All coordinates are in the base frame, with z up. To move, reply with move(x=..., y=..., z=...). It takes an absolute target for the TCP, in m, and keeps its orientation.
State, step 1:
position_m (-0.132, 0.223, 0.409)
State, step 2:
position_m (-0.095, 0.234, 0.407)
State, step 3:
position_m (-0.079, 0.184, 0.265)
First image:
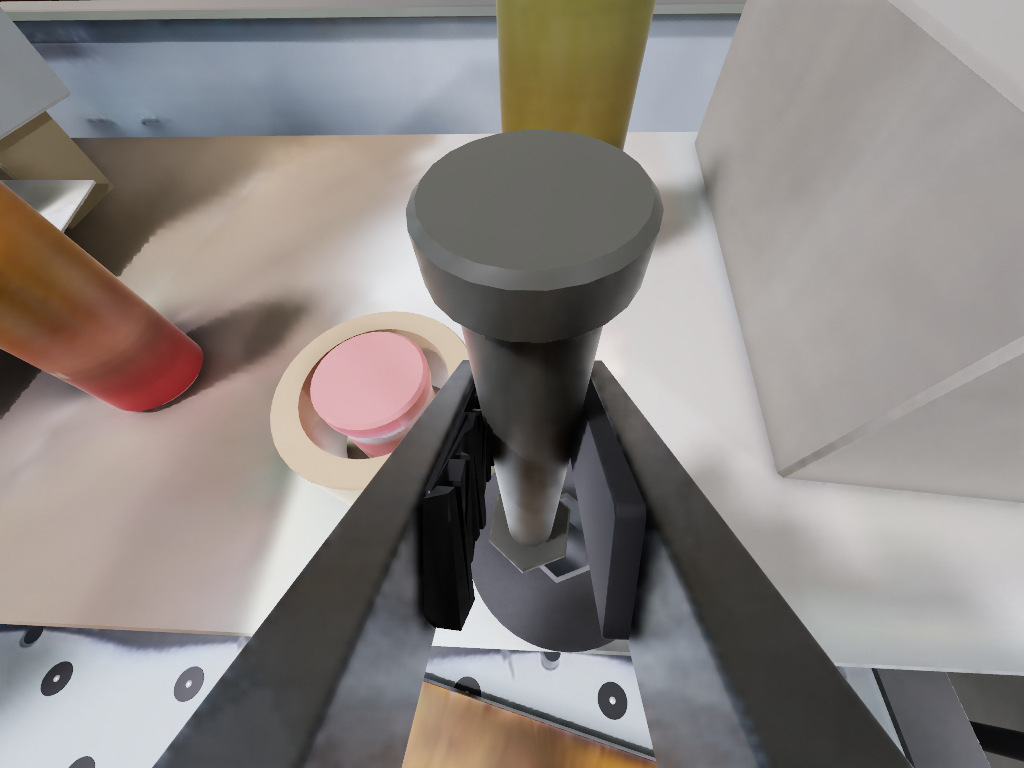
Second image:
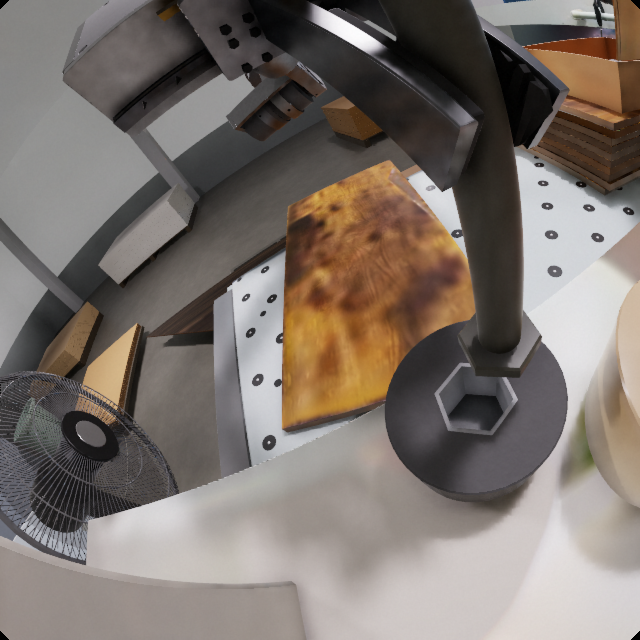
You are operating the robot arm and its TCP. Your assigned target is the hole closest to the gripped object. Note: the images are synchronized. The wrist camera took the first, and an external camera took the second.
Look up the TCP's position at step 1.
(-0.132, 0.223, 0.409)
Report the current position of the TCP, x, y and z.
(-0.079, 0.184, 0.265)
